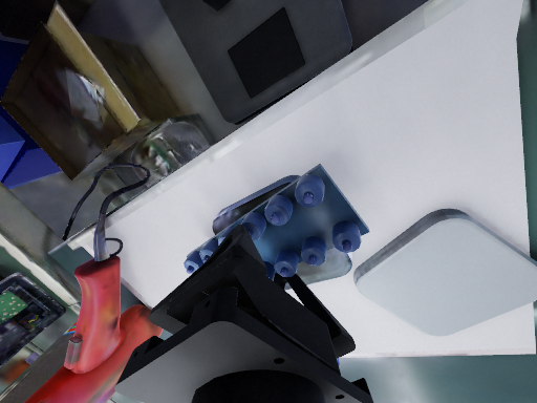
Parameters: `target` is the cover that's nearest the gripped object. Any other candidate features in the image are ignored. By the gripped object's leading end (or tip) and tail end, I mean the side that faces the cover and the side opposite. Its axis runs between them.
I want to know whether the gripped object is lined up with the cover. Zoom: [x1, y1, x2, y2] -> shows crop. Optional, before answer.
[110, 10, 420, 320]
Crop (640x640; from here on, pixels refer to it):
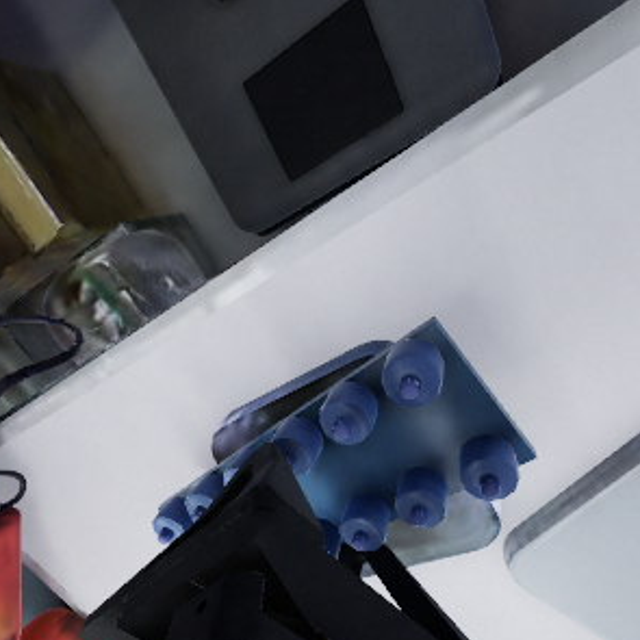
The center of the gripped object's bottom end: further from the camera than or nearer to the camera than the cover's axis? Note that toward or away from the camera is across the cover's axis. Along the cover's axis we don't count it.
Nearer
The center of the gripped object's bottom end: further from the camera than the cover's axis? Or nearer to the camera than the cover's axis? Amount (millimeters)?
Nearer, 13.7 mm
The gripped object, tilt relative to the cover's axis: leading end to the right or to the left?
Right
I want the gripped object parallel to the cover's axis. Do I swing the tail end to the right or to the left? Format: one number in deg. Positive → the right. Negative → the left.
2
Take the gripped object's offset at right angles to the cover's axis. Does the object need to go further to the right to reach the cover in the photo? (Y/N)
Y
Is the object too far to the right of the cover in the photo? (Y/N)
N
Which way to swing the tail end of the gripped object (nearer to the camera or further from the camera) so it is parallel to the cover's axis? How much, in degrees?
Nearer, 1°
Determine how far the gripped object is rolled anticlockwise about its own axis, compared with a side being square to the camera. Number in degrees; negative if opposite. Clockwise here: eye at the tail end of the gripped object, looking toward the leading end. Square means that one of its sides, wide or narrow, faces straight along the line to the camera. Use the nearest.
-29
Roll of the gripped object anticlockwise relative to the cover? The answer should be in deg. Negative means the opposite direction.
8
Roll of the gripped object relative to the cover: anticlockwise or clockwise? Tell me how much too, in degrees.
Anticlockwise, 8°
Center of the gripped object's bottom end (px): [315, 479]
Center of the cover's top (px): [349, 490]
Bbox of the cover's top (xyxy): [195, 338, 515, 591]
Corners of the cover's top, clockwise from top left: [195, 440], [397, 338], [515, 543], [317, 591]
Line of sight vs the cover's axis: 41°
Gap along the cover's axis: 16.4 mm
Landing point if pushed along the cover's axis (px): [323, 458]
